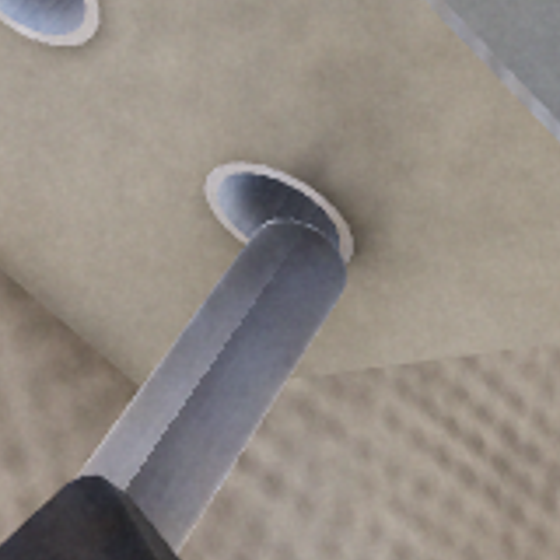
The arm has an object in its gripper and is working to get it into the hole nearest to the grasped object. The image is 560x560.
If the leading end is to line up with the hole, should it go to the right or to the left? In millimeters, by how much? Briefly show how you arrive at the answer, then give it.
Leading end at [307, 248], hole at [277, 218]
Gap along the axis ≈ 1.0 mm
Pushed straight in, it lands at [312, 240]
Its miss has a component of 41.0 px to the right
Scale that way ≈ 11.75 px/mm
Offset = 41.0 / 11.75 = 3.5 mm
Answer: 3.5 mm left
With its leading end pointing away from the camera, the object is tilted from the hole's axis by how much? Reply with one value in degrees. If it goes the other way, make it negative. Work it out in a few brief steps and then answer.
If it were straight, the object would be seen about 60° from end-on
It's seen about 56° from end-on
Its back end leans 60 - 56 = 4° nearer to the camera, so its leading end points further from the camera
Answer: 4
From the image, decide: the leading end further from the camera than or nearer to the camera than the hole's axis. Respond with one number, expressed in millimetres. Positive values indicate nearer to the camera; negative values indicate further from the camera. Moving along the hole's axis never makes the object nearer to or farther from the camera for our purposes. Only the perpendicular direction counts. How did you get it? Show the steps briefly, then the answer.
Leading end at [307, 248], hole at [277, 218]
Gap along the axis ≈ 1.0 mm
Pushed straight in, it lands at [312, 240]
Its miss has a component of 2.0 px further from the camera
Scale that way ≈ 5.88 px/mm
Offset = 2.0 / 5.88 = 0.3 mm
Answer: -0.3
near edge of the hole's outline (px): [293, 186]
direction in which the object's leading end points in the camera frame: [0.52, -0.61, 0.60]
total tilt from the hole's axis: 7°
